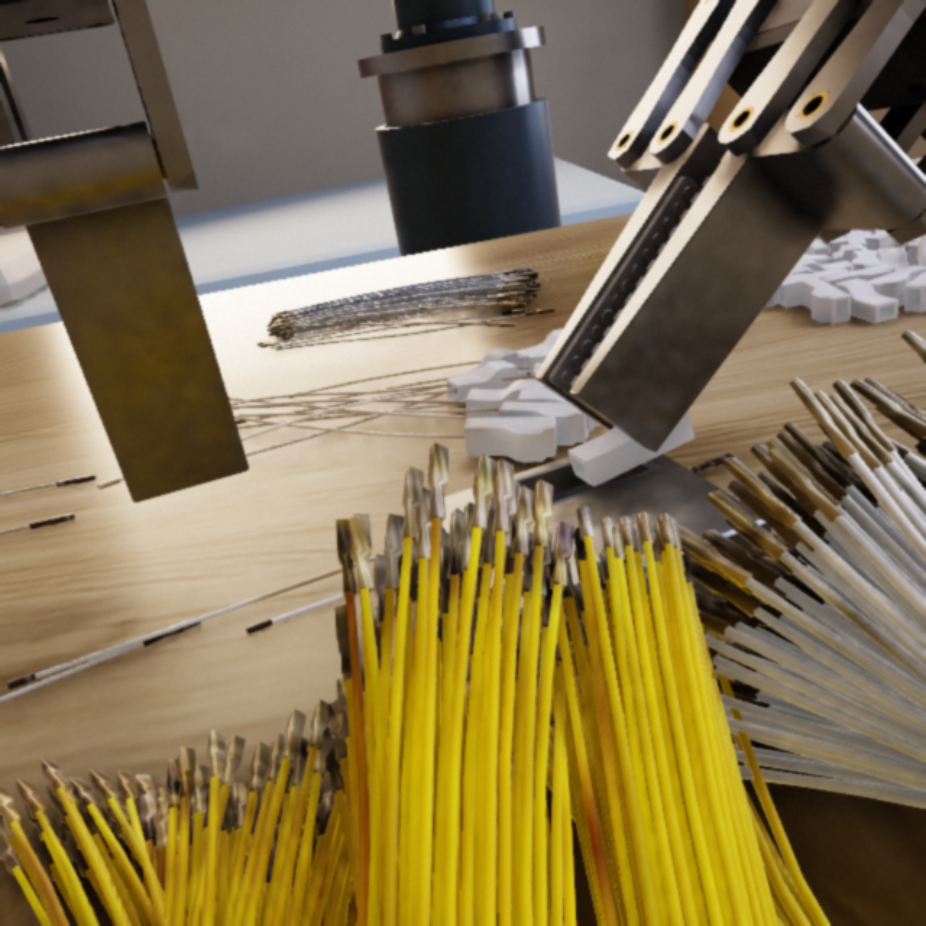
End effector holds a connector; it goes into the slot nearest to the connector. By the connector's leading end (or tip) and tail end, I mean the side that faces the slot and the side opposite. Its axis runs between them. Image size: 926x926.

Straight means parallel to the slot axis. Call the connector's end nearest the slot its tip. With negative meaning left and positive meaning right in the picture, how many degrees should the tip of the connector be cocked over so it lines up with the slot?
-10.3°
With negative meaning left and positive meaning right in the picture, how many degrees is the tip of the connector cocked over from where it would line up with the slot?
10.3°
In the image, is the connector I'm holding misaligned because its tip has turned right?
Yes
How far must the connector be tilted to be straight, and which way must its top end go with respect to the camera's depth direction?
1.8 degrees, top end toward the camera
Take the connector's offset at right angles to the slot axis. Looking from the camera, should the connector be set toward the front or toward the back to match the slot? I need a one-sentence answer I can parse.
It should be set toward the front.
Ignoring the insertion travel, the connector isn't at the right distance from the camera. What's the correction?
Bring it closer to the camera.
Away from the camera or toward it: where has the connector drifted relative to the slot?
Away from it
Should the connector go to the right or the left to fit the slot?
It should go to the left.
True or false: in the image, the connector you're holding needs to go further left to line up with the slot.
True
